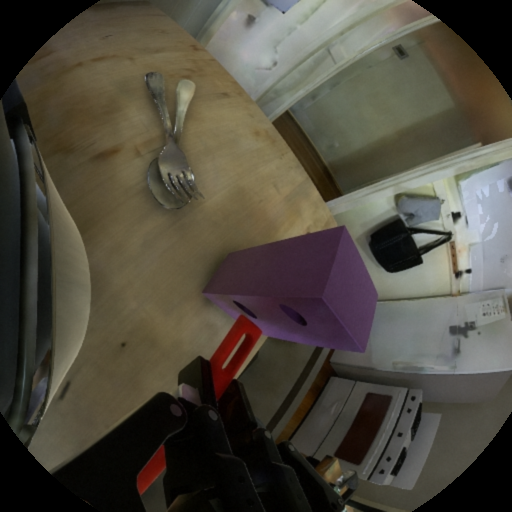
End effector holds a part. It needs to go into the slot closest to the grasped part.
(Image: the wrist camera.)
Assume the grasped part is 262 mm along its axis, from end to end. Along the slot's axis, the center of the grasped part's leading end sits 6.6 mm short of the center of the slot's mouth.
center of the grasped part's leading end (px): (253, 322)
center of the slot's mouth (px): (245, 310)
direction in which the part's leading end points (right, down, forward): [0.52, -0.70, 0.49]
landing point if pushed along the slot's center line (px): (257, 314)
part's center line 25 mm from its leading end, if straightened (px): (234, 356)
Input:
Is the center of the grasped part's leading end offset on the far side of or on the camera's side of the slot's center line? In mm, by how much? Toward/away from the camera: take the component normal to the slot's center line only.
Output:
Unclear from this view: somewhere between 15 mm to the camera's side and 4 mm to the camera's side. A closer look or another angle would help.
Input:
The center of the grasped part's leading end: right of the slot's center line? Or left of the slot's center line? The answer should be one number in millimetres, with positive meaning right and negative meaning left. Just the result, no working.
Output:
8
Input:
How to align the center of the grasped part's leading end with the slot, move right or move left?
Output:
left
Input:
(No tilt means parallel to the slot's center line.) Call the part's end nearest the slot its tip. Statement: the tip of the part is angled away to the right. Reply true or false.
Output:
true
